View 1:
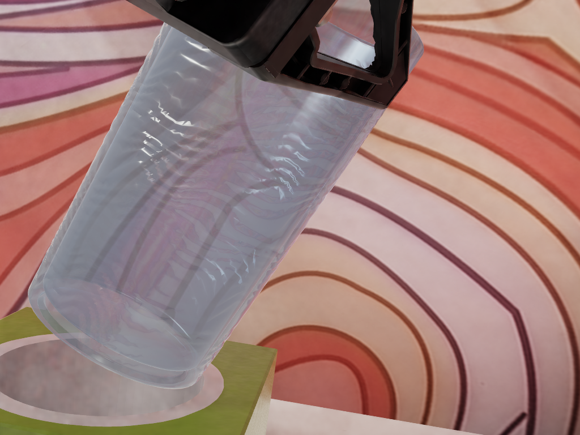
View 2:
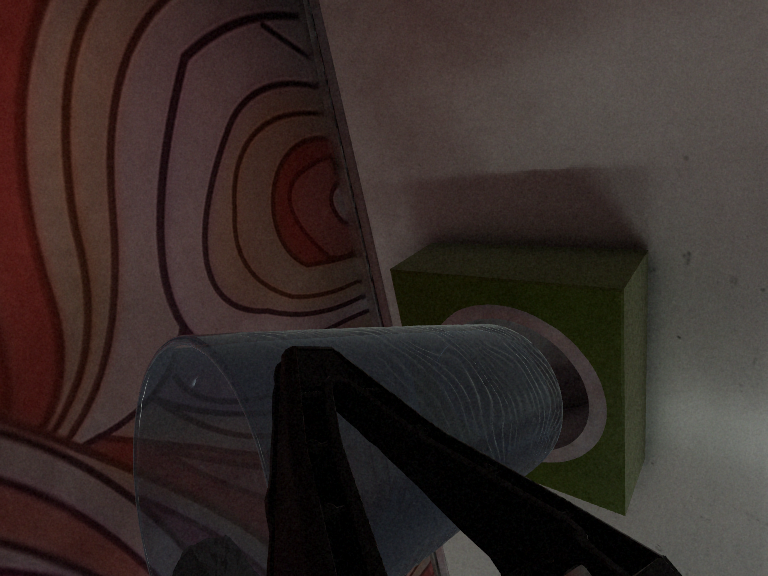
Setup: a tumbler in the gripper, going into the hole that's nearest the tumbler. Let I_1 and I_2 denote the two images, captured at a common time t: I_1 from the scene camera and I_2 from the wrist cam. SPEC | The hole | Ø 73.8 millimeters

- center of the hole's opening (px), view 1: [101, 371]
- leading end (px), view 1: [115, 334]
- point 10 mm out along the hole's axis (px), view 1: [104, 344]
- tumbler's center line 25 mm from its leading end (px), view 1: [151, 275]
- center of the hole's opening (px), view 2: [508, 386]
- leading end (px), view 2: [492, 396]
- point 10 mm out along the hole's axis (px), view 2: [499, 398]
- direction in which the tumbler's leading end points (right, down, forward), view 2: [0.69, -0.02, 0.72]
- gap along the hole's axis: 14.0 mm
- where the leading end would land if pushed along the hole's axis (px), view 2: [505, 380]
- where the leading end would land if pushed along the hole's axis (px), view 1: [111, 372]
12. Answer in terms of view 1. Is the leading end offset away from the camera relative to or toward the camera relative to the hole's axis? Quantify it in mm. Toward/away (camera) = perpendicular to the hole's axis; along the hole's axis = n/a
0.3 mm away
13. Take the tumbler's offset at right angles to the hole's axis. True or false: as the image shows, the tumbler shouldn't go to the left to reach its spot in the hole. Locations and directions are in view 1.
False
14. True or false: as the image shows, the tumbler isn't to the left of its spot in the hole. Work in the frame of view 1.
True
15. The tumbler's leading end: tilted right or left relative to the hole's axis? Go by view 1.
left
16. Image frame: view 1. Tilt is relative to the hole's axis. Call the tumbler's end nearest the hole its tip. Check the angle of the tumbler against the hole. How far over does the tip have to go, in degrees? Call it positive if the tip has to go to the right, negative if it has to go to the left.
+23°
